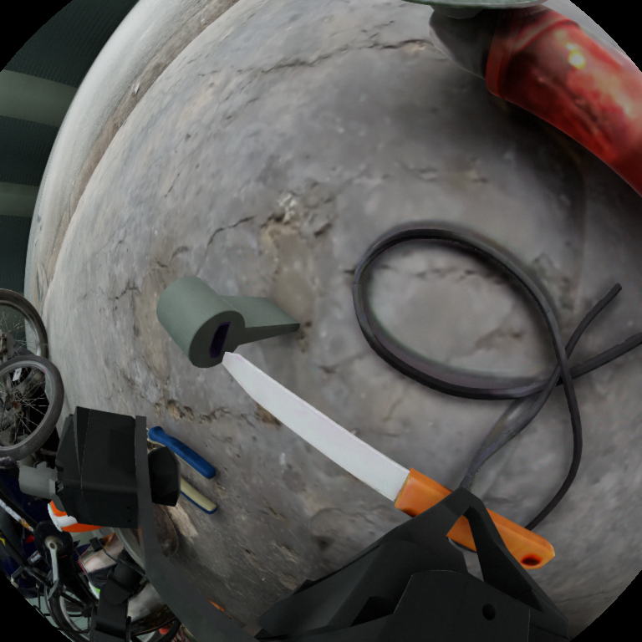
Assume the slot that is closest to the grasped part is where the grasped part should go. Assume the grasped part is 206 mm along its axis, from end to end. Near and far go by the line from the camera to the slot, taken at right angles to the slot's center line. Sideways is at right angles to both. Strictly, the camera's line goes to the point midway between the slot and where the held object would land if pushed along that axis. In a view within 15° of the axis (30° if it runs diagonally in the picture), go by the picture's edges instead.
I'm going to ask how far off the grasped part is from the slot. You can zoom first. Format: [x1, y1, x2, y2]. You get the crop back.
[190, 300, 310, 420]
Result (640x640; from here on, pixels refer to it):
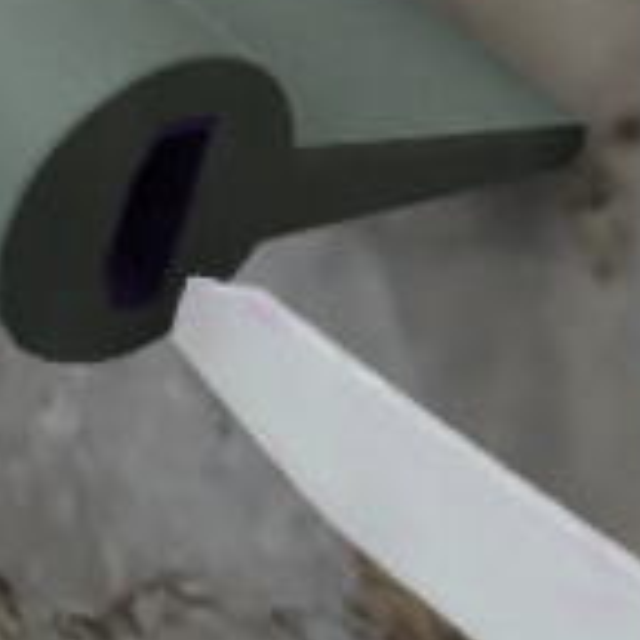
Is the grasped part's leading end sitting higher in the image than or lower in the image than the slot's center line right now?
Lower
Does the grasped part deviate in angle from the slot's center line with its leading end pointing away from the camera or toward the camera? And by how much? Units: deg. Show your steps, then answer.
If it were straight, the grasped part would be seen about 57° from end-on
It's seen about 62° from end-on
Its tail end leans 62 - 57 = 5° away from the camera, so its leading end points toward the camera
So: Toward, 5°
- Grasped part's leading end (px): (181, 304)
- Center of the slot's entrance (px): (153, 218)
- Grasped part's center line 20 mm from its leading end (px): (336, 436)
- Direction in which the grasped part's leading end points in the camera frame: [-0.81, -0.52, 0.29]
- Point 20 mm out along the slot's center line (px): (283, 347)
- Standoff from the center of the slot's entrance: 8.7 mm
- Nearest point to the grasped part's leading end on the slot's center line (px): (206, 272)
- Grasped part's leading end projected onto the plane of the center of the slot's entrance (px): (128, 249)
